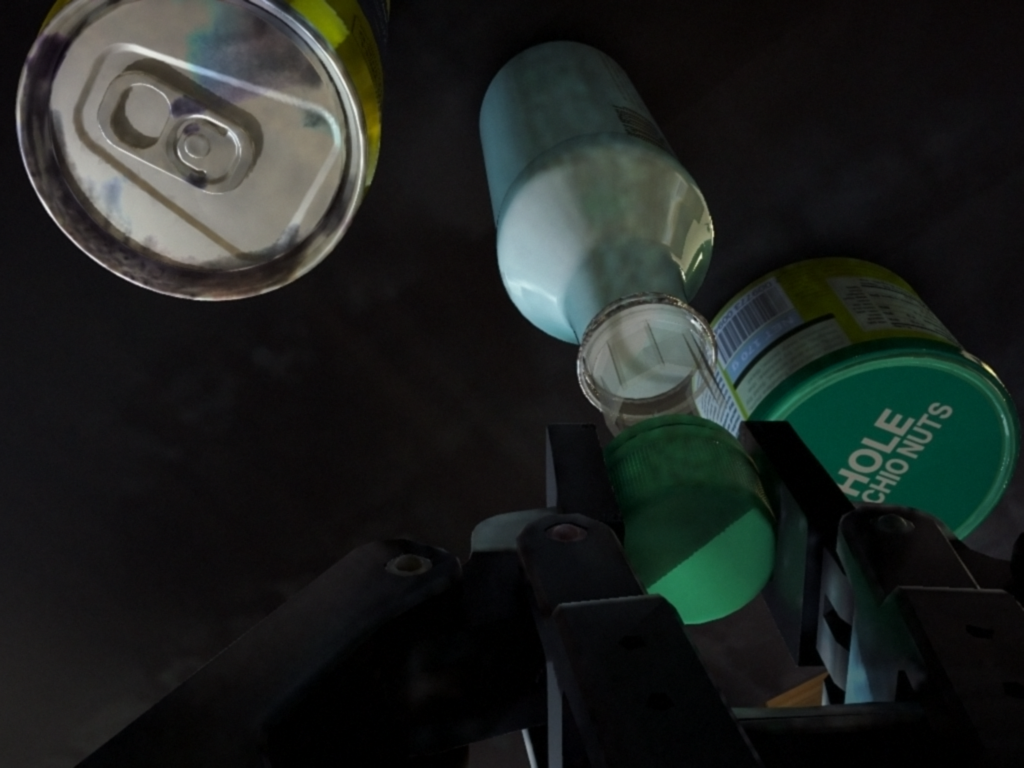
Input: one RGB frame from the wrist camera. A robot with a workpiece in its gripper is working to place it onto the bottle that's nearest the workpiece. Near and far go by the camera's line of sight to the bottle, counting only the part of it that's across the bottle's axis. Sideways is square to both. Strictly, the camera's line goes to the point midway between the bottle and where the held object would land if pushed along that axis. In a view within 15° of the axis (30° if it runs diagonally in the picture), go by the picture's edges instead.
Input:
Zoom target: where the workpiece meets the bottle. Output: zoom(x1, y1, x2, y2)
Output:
zoom(430, 290, 750, 610)
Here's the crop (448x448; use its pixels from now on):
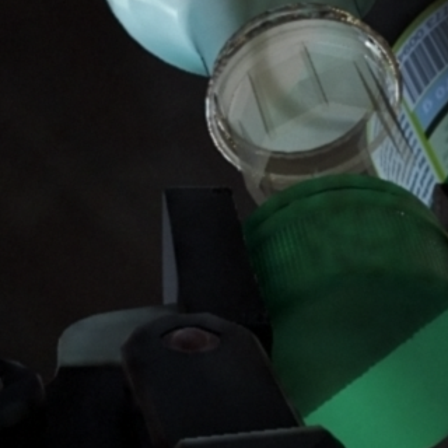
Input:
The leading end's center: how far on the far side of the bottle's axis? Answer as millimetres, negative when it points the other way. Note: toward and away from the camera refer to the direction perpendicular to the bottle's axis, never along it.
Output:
-2
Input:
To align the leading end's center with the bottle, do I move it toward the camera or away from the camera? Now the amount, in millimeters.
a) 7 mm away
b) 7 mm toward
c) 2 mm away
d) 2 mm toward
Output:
c
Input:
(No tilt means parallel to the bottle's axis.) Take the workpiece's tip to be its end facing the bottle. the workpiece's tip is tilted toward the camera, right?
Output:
no
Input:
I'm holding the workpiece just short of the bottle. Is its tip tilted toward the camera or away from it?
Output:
Away from the camera.
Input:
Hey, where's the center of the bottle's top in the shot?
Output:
(331, 174)
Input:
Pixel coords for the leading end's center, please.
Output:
(336, 271)
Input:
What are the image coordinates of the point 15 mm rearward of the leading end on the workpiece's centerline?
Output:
(361, 350)
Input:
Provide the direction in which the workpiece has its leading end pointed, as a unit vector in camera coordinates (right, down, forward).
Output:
[-0.03, -0.45, 0.89]
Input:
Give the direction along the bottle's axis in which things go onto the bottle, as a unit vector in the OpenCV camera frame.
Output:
[-0.08, -0.53, 0.85]
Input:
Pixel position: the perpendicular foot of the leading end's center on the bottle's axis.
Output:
(369, 276)
